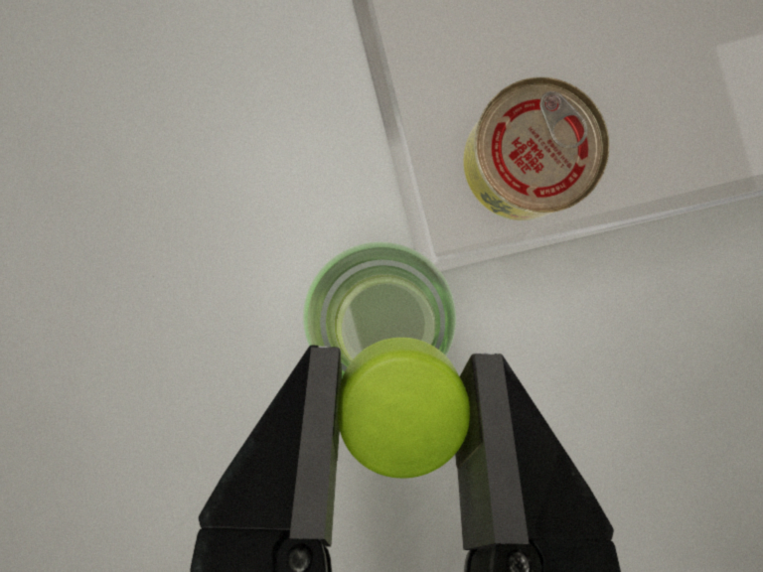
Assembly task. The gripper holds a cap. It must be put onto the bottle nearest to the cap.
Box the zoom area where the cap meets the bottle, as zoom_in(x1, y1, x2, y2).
zoom_in(170, 210, 520, 560)
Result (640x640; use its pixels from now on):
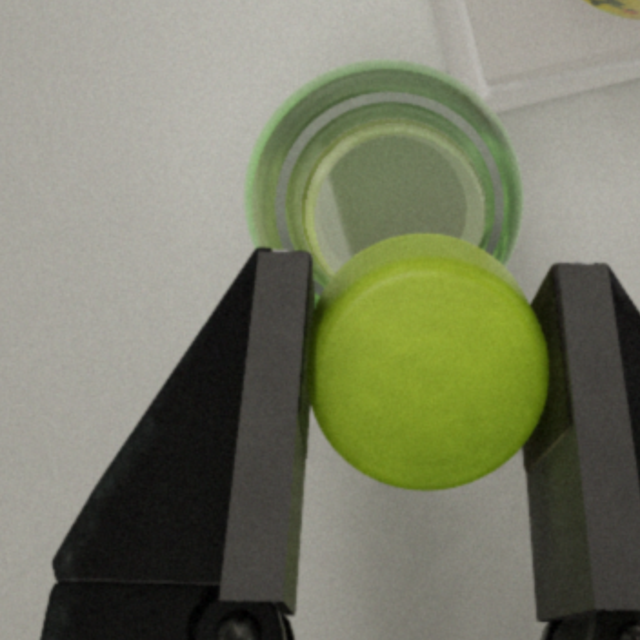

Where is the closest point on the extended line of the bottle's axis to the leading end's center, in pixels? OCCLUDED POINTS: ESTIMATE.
(405,228)

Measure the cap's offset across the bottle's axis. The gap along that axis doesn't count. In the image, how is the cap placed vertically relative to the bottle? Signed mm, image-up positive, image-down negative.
-15.3 mm

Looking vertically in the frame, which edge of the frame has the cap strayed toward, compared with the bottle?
The bottom edge

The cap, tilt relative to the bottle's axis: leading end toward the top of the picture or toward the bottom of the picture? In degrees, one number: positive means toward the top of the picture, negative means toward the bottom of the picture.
8

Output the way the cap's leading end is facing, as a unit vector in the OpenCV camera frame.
[-0.03, -0.12, 0.99]

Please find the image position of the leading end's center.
(422,342)

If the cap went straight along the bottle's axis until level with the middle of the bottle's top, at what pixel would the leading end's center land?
(413,319)

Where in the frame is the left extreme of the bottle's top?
(313,218)

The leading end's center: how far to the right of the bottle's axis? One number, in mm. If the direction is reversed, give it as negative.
2.2

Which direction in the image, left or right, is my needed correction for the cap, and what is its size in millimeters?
Left, 2.2 mm

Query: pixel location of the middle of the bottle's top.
(398,218)

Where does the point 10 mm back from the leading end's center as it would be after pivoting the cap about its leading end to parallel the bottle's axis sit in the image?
(429,362)
